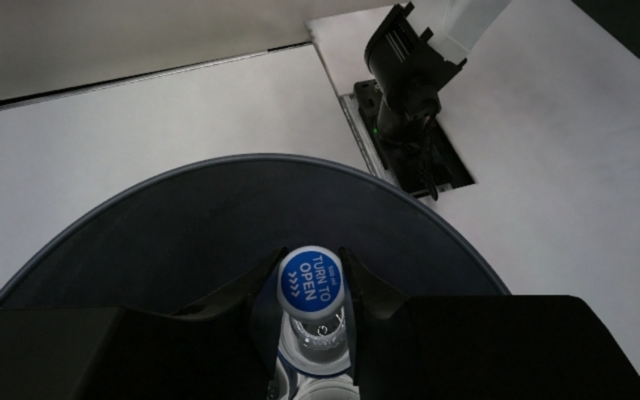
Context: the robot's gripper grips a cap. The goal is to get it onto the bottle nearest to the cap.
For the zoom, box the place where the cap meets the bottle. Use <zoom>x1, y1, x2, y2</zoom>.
<zoom>220, 220, 400, 400</zoom>
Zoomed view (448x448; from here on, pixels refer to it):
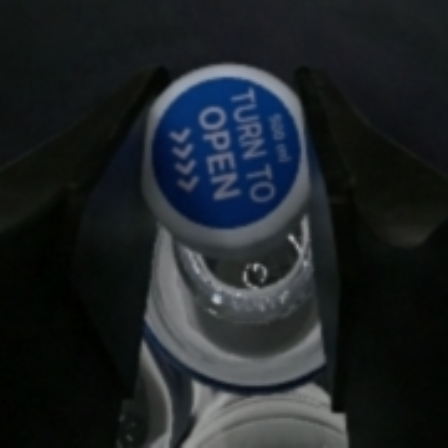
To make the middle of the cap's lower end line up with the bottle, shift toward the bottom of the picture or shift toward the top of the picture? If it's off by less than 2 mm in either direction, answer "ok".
Down
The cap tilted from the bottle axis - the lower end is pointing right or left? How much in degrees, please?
Right, 1°
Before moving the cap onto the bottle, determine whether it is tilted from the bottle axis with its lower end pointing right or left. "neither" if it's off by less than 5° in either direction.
neither
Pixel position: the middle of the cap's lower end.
(231, 168)
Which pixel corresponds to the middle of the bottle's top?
(248, 223)
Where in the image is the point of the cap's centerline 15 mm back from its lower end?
(226, 151)
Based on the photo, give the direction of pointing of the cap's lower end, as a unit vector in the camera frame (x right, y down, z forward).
[0.04, 0.46, 0.89]
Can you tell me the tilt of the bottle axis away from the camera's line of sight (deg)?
6°
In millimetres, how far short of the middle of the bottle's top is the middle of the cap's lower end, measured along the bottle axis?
Can't tell exactly from nearly end-on: roughly 0 to 14 mm. A side view would settle it.
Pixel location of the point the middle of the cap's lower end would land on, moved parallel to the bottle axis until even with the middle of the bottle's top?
(232, 170)
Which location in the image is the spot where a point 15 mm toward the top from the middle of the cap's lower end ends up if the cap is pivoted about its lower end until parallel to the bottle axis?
(228, 152)
